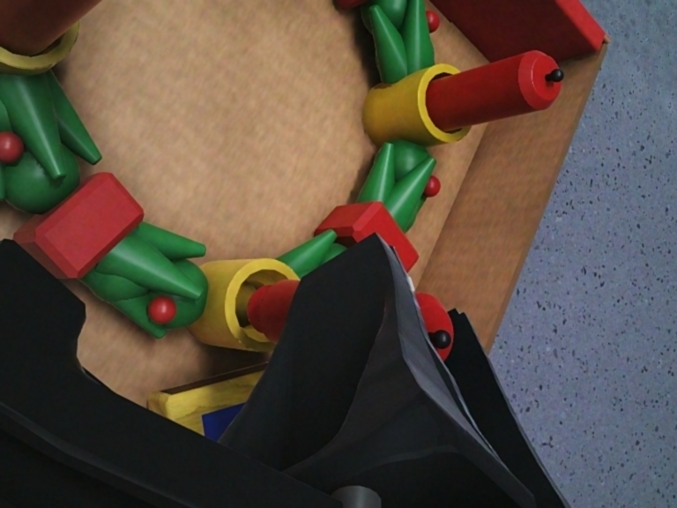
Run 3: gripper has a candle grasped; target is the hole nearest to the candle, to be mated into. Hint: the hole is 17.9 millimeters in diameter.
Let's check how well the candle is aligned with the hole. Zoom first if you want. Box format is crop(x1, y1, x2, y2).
crop(160, 210, 320, 370)
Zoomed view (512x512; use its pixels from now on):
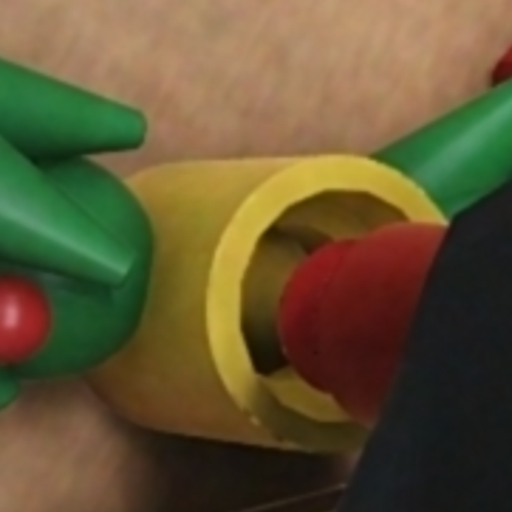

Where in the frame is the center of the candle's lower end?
[339, 316]

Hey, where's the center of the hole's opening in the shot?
[343, 305]

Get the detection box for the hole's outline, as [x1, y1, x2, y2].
[240, 190, 440, 420]

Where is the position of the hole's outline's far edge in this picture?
[441, 310]

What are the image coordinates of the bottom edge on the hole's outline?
[336, 421]

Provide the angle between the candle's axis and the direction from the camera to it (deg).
30

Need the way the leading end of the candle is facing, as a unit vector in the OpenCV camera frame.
[-0.57, -0.03, 0.82]

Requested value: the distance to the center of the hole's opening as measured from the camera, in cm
20.3 cm

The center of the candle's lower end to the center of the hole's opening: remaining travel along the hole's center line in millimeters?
4.3 mm

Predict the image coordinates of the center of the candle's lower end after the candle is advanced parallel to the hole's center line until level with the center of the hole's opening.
[312, 314]

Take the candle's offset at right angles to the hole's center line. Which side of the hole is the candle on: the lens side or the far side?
the lens side

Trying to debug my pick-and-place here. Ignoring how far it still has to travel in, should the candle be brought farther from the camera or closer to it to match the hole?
Farther
